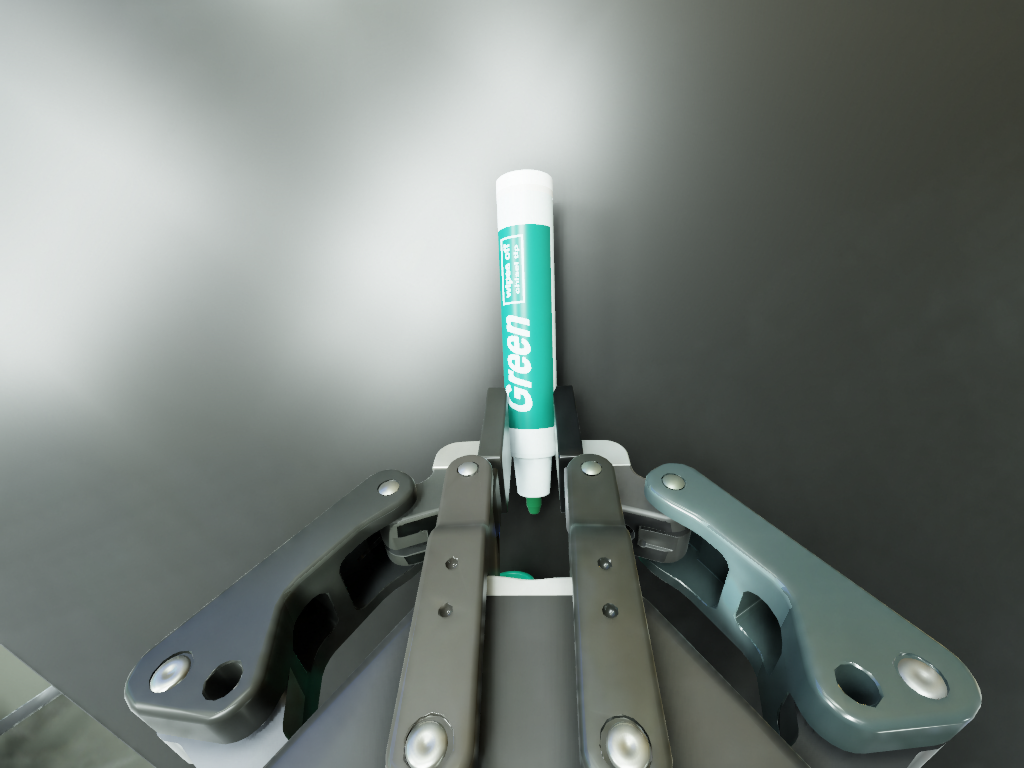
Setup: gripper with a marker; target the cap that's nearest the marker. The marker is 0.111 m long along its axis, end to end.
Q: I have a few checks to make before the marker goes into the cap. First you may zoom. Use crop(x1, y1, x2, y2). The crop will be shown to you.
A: crop(400, 390, 700, 690)
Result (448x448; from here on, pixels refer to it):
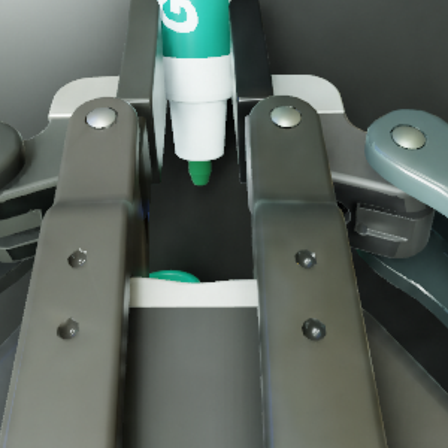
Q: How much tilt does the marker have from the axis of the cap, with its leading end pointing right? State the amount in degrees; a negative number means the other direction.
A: -0.8
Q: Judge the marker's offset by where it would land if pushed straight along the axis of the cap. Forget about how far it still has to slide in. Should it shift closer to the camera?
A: No
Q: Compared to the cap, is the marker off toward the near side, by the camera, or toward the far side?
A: Toward the near side, 2.6 mm.
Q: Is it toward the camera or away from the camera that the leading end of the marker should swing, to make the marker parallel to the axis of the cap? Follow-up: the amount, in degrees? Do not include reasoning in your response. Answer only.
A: 1.5° toward
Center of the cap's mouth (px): (166, 285)
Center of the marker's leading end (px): (200, 183)
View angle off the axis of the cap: 63.2°
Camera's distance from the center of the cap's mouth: 16.7 cm
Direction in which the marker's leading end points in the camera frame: [0.03, 1.00, 0.06]
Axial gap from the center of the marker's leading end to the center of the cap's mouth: 24.9 mm
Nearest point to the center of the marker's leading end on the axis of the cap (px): (161, 181)
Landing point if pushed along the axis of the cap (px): (205, 289)
